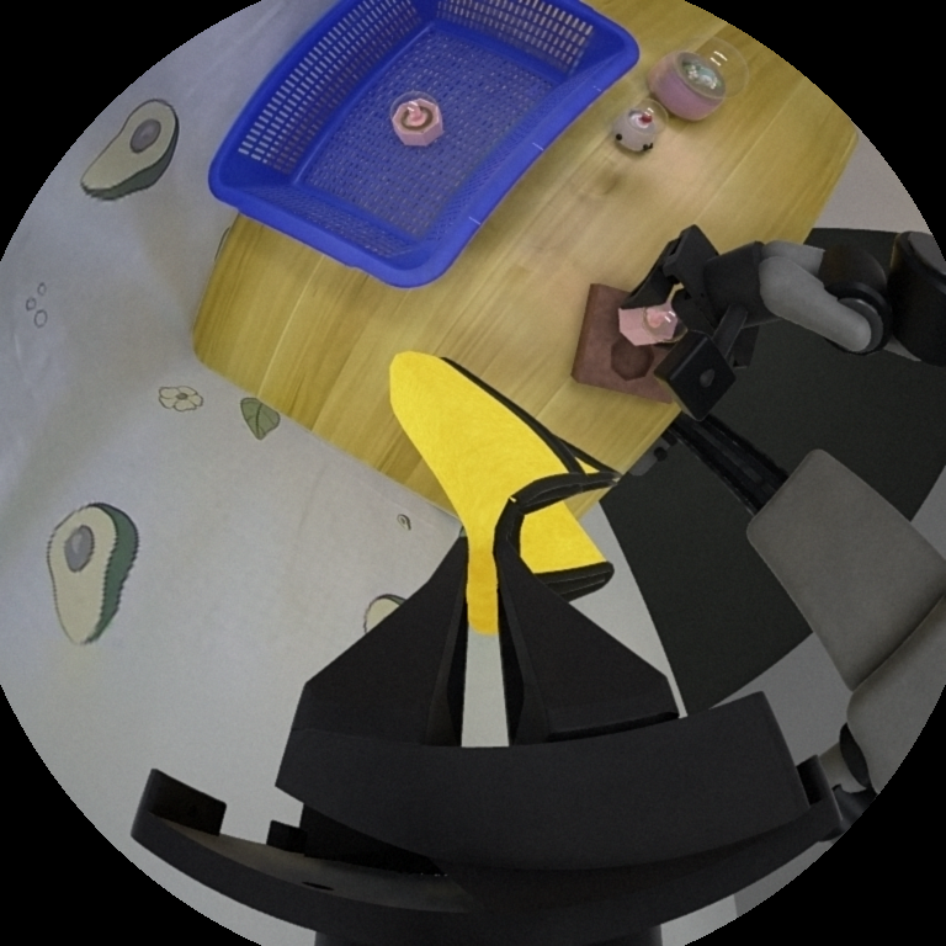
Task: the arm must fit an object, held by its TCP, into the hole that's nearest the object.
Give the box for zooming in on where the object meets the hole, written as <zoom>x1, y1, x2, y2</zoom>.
<zoom>530, 200, 730, 400</zoom>
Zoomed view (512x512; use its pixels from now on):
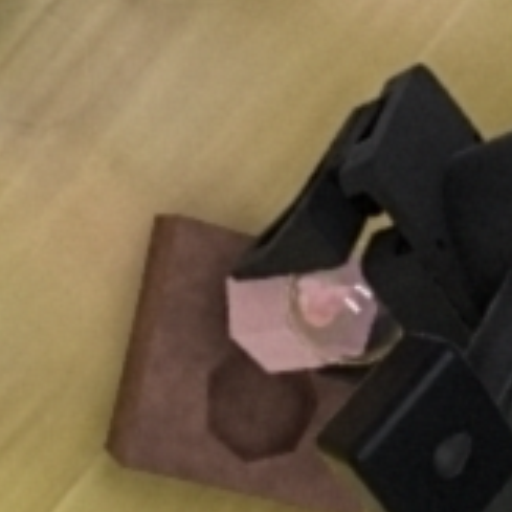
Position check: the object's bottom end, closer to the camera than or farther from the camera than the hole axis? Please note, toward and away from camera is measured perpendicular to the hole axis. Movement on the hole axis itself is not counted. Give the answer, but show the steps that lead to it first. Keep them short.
Leading end at (276, 310), hole at (262, 401)
Gap along the axis ≈ 15.8 mm
Pushed straight in, it lands at (260, 305)
Its miss has a component of 31.9 px closer to the camera
Scale that way ≈ 2.25 px/mm
Offset = 31.9 / 2.25 = 14.2 mm
=> Closer
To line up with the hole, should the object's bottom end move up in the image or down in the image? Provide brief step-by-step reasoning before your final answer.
Leading end at (276, 310), hole at (262, 401)
Gap along the axis ≈ 15.8 mm
Pushed straight in, it lands at (260, 305)
Its miss has a component of 88.9 px up in the image
Scale that way ≈ 2.41 px/mm
Offset = 88.9 / 2.41 = 36.9 mm
=> Down
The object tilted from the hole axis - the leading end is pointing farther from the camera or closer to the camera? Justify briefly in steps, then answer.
Leading end at (276, 310)
50 mm back along its center line: (357, 303)
If it were straight, that would be at (337, 327)
The difference has a component of 13.3 px farther from the camera
At about 2.61 px/mm, that's 13.3 / 2.61 = 5.1 mm
Its rear end leans asin(5.1 / 50) = 6° that way, so its leading end points closer to the camera
=> Closer
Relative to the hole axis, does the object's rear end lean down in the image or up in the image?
Up
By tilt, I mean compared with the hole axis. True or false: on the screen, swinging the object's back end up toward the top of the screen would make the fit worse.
True
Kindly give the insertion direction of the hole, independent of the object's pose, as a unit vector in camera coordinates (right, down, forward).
[0.01, -0.49, 0.87]
